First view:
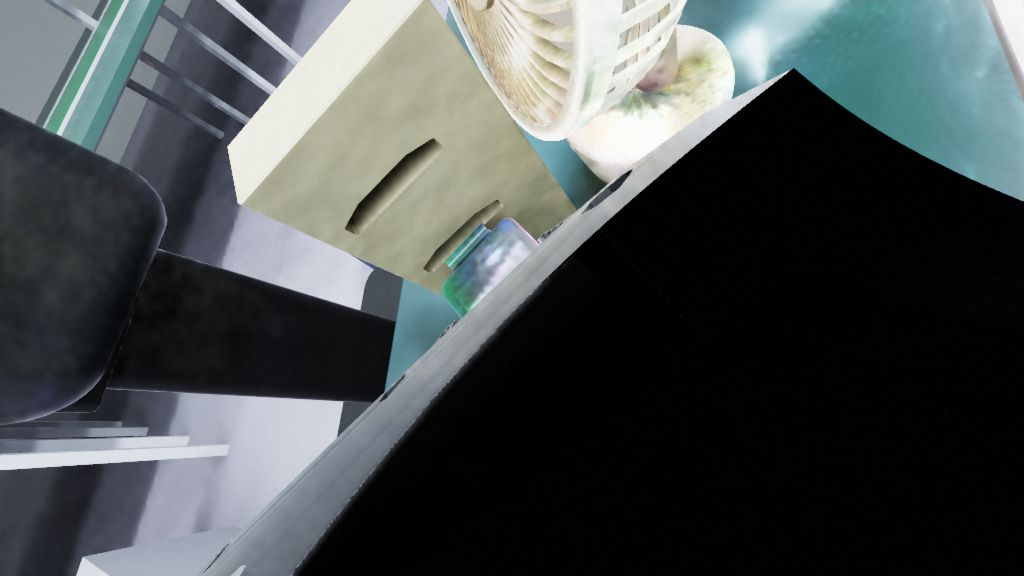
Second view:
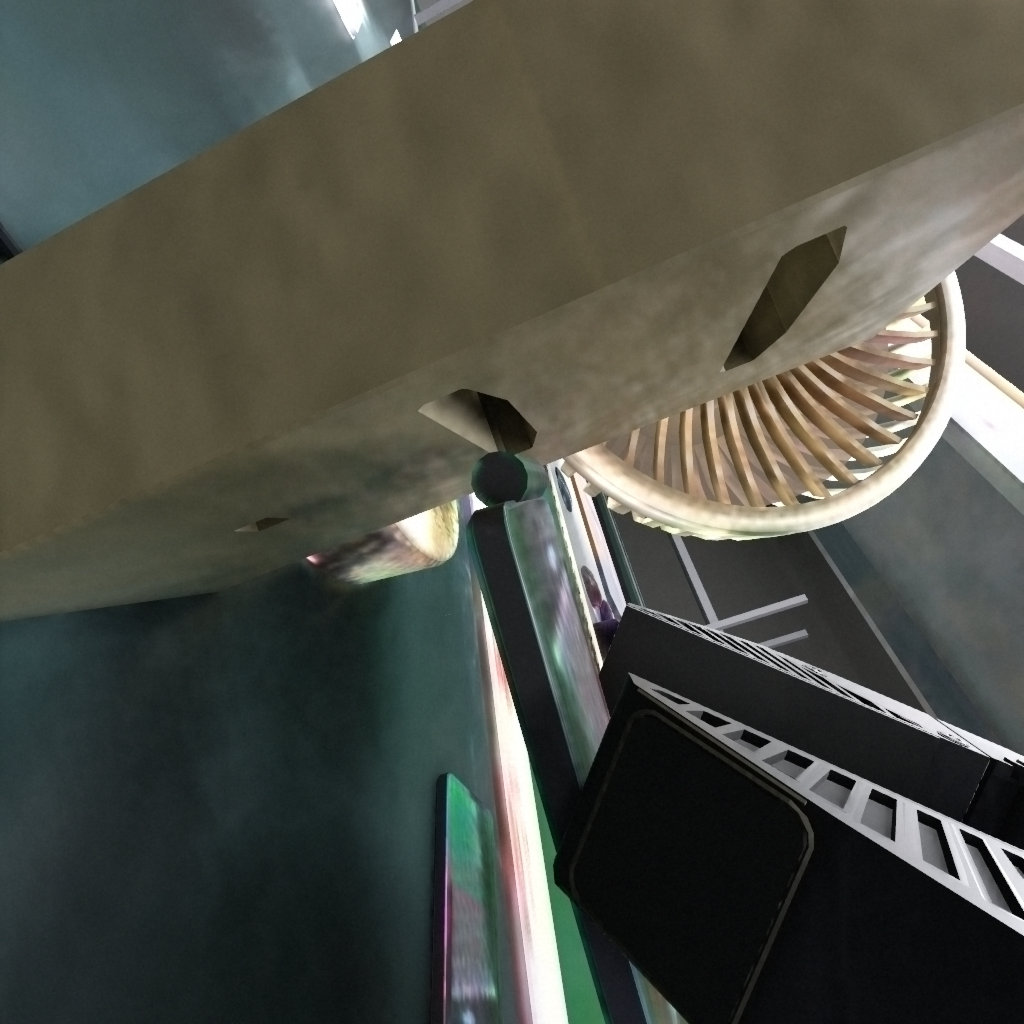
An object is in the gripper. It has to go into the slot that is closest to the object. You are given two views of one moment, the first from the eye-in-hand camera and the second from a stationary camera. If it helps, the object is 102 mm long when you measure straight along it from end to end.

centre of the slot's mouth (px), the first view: (461, 236)
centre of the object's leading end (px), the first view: (465, 242)
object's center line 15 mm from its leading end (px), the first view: (481, 261)
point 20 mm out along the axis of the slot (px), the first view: (478, 263)
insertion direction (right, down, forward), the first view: [-0.48, -0.70, 0.52]
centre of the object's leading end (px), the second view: (507, 455)
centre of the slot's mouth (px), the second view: (496, 429)
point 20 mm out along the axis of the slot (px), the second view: (535, 538)
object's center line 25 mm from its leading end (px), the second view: (547, 595)
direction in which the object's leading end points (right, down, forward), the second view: [-0.28, -0.96, 0.00]
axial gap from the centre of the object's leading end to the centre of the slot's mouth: 5.0 mm
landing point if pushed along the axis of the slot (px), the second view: (497, 429)
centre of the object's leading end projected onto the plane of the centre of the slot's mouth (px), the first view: (461, 236)
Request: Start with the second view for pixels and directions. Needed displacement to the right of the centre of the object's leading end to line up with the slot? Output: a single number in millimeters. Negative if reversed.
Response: -0.2
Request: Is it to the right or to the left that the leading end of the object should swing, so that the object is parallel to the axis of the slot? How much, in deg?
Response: 3.6 deg left
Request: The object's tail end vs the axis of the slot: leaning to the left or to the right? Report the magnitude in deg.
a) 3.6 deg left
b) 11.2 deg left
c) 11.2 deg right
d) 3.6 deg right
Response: a
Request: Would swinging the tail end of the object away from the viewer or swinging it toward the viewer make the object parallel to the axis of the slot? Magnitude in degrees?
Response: 6.1 deg toward
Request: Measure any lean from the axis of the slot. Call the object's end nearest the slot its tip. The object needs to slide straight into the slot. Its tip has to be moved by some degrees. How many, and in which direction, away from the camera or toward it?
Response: 6.1 degrees, away from the camera.
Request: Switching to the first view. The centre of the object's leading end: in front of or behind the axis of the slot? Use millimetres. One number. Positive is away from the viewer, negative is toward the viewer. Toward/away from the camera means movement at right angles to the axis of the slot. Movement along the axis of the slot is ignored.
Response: -0.2
